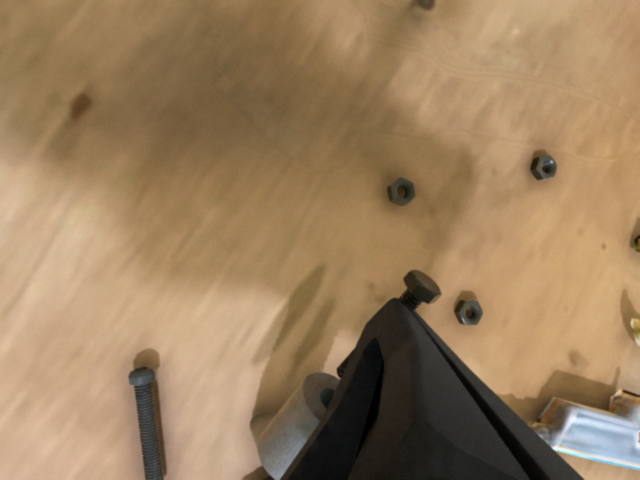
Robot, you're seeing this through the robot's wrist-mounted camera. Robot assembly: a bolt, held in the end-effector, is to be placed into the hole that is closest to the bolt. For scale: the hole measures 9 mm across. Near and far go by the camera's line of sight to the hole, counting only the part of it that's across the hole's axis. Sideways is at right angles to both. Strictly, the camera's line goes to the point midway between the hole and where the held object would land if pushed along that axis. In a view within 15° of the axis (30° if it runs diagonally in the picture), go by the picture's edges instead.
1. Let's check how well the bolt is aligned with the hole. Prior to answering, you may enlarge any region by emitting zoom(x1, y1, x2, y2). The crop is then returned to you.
zoom(290, 330, 390, 430)
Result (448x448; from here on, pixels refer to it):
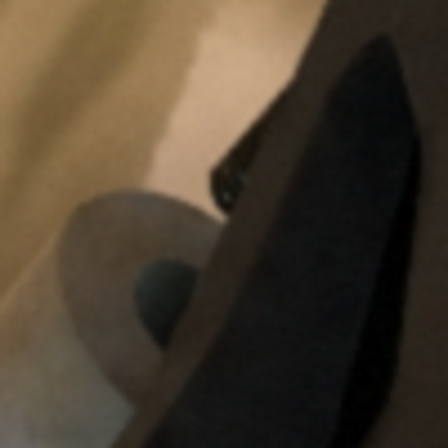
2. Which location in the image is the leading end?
(239, 202)
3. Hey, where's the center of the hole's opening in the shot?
(191, 316)
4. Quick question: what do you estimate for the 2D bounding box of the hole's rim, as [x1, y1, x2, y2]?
[133, 259, 247, 375]
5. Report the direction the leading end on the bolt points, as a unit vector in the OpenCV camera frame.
[-0.55, 0.75, 0.38]
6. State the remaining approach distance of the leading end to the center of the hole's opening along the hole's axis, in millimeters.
5.0 mm
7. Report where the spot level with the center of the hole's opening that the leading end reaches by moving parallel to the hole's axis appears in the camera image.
(201, 246)
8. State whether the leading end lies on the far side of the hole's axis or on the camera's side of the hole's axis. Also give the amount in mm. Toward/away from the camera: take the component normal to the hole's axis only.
6.3 mm to the far side
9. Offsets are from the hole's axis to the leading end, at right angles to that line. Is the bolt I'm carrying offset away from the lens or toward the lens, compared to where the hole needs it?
It's offset away from the lens.
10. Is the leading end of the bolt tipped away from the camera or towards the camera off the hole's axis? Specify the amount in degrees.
3.1° towards
